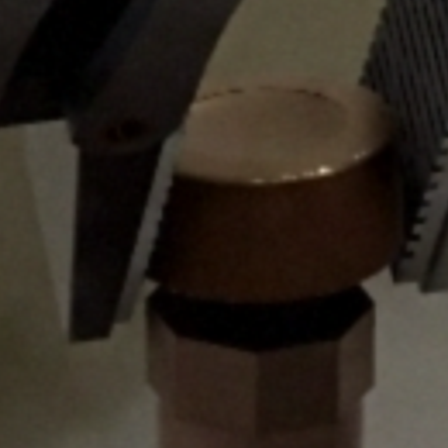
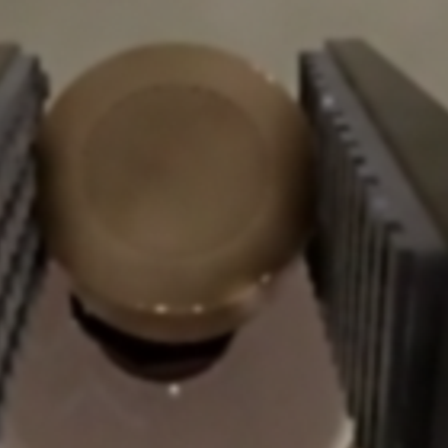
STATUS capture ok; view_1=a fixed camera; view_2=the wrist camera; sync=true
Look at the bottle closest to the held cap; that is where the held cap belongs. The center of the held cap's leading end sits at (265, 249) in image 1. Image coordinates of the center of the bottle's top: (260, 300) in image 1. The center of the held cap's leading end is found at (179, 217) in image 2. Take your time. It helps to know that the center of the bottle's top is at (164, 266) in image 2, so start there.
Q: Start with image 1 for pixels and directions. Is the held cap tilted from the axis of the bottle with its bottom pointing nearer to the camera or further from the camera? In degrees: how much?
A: 4° nearer
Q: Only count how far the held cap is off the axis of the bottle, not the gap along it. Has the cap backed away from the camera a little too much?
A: Yes
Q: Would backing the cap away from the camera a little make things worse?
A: Yes
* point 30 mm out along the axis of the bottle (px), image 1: (261, 42)
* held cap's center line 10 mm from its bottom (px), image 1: (261, 161)
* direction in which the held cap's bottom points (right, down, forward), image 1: [0.05, 0.92, 0.40]
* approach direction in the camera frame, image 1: [0.00, 0.89, 0.45]
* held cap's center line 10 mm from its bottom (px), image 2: (177, 185)
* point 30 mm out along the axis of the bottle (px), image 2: (162, 191)
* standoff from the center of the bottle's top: 3.4 mm
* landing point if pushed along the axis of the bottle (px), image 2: (179, 225)
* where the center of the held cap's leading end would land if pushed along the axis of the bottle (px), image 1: (265, 277)
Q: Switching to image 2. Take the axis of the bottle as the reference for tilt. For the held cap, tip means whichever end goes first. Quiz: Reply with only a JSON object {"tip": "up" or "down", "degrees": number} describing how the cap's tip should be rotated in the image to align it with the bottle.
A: {"tip": "up", "degrees": 4}
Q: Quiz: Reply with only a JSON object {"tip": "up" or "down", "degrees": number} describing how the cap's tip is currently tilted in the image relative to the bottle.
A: {"tip": "down", "degrees": 4}
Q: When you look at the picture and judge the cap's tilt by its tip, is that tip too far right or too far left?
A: The tip is too far right.
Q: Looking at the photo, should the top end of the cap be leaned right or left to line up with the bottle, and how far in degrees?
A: Right, 2°
